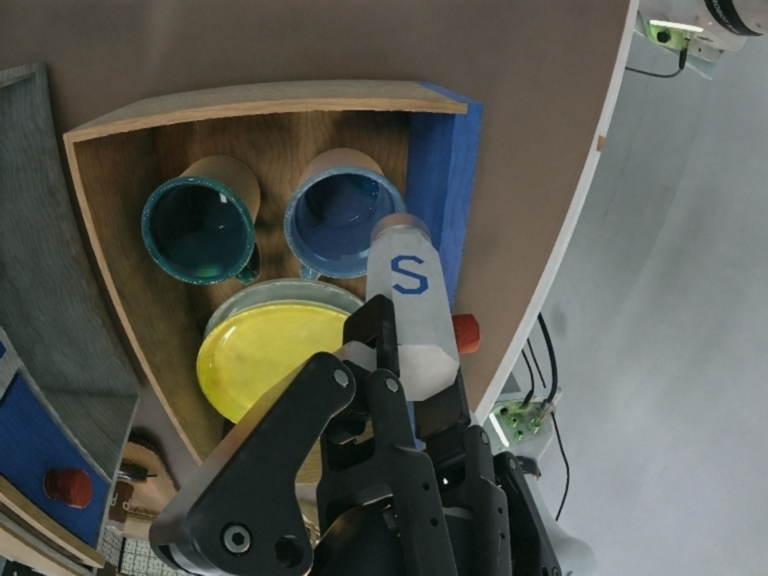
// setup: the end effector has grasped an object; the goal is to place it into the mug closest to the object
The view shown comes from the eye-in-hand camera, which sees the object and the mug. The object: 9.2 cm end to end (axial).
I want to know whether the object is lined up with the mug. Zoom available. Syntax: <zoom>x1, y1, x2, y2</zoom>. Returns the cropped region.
<zoom>250, 110, 580, 440</zoom>
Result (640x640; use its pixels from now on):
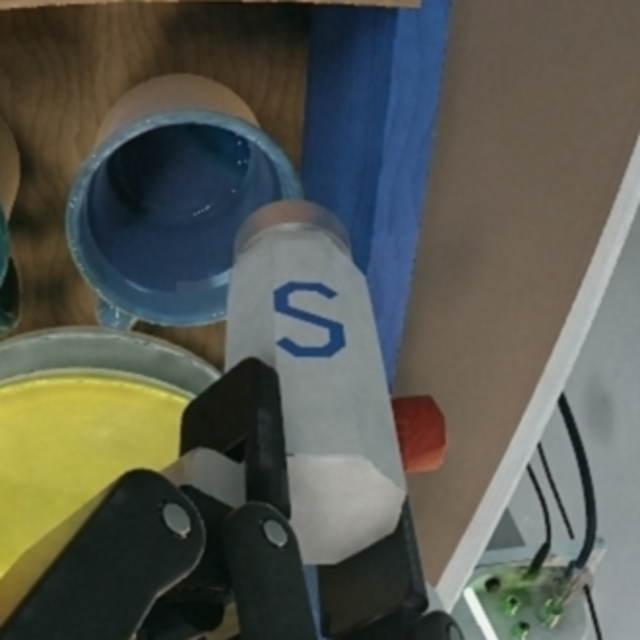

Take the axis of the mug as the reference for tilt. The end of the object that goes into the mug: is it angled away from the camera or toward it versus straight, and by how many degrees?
Toward the camera, 3°

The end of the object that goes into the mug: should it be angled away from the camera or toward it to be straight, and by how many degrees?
Away from the camera, 3°

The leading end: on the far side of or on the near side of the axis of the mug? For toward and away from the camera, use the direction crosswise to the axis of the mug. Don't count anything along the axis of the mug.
Near side

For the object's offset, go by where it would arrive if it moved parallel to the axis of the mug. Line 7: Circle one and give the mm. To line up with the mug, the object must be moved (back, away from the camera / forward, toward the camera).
Back, away from the camera, 2.0 mm

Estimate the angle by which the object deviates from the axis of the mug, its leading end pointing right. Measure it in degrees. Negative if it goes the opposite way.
+8

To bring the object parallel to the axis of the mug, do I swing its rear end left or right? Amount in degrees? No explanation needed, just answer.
Right, 8°
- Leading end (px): [291, 246]
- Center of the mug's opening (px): [187, 227]
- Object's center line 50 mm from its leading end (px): [300, 365]
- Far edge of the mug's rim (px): [212, 315]
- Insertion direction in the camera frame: [-0.14, -0.58, 0.81]
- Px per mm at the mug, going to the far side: 2.8
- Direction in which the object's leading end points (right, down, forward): [-0.01, -0.64, 0.76]
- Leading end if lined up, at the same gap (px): [193, 276]
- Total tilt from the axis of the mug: 9°
